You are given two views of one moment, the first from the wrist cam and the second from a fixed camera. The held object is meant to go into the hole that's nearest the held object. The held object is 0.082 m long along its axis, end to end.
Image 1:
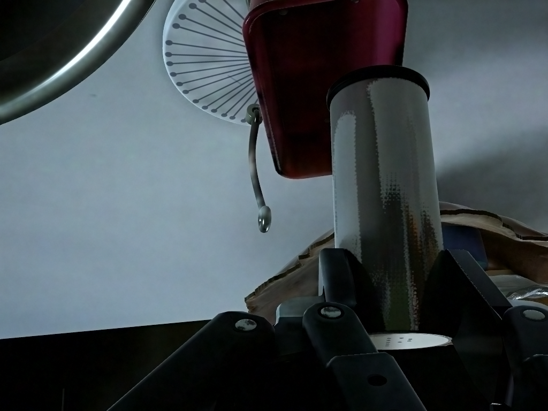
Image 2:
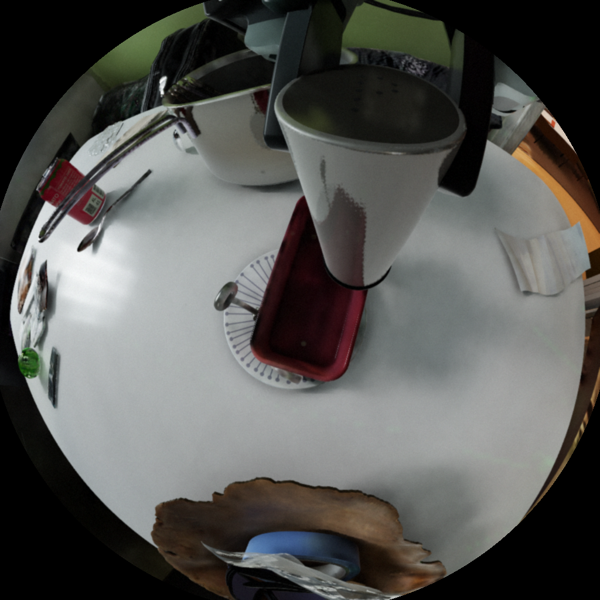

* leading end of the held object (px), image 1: (377, 94)
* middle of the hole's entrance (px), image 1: (330, 104)
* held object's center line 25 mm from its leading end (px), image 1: (382, 160)
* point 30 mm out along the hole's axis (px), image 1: (340, 175)
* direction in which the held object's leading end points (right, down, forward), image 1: [0.01, -0.93, 0.37]
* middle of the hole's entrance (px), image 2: (321, 274)
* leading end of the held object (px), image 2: (357, 256)
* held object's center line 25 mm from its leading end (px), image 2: (360, 234)
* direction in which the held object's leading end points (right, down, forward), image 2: [0.20, 0.14, 0.97]
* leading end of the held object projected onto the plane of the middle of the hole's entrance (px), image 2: (355, 261)
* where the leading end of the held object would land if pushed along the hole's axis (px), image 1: (374, 78)

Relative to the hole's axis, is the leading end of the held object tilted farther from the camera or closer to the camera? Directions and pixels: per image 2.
farther

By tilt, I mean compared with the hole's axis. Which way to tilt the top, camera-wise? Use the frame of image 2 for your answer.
Away from the camera.

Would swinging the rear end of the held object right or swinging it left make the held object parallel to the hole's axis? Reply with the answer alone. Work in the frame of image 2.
right

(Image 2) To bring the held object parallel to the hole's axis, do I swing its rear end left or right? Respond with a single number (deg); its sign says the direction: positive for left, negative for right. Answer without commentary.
-5

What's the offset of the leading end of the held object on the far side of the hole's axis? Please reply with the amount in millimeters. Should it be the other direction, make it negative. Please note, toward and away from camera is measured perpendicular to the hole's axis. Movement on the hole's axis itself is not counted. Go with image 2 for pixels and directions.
+10.9

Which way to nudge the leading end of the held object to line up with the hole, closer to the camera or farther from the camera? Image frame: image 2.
closer

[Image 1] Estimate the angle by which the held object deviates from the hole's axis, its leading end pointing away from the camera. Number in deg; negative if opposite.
-4

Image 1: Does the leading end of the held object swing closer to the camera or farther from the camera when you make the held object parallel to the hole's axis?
farther
